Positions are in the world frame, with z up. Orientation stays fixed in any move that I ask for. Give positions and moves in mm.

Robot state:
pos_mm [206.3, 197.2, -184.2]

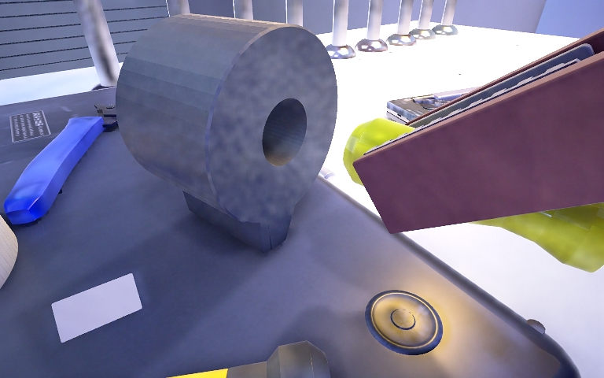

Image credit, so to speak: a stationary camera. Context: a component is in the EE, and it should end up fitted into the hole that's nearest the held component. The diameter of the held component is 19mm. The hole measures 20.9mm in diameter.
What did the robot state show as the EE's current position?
[206.3, 197.2, -184.2]
